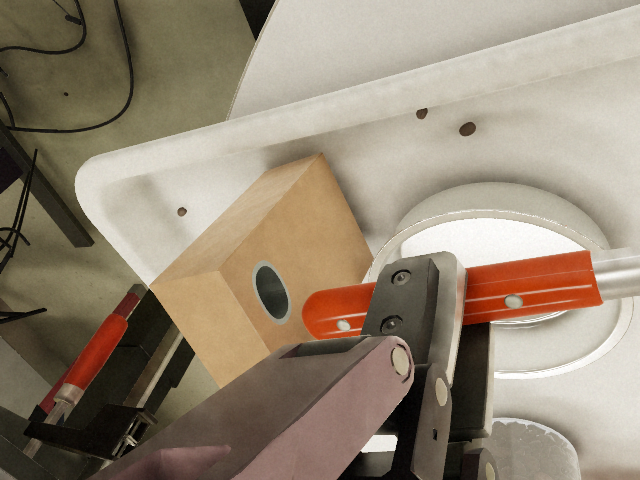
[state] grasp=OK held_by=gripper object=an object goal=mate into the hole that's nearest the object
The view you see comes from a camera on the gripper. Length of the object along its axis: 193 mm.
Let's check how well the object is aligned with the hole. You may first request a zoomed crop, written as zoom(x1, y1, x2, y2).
zoom(160, 250, 360, 450)
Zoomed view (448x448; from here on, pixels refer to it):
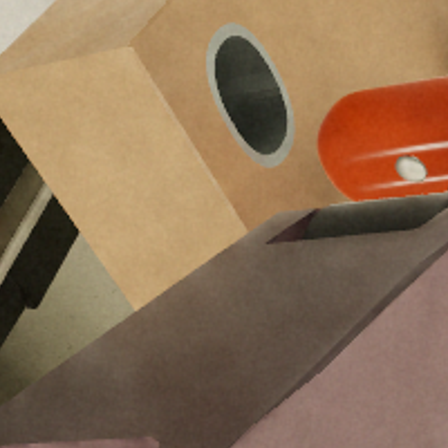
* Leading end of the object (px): (327, 156)
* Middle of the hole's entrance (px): (252, 95)
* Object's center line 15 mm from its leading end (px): (415, 143)
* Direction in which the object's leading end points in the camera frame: [-0.82, 0.20, 0.53]
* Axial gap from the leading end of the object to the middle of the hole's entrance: 9.1 mm
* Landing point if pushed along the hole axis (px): (278, 163)
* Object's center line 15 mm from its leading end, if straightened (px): (415, 144)
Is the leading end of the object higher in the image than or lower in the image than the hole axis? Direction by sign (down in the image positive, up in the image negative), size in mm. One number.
+10.5
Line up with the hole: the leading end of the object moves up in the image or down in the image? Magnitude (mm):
Up, 10.5 mm
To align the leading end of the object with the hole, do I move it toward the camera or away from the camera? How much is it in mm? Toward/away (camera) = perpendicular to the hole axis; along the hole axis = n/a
Toward, 4.1 mm
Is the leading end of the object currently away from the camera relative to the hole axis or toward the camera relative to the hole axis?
Away
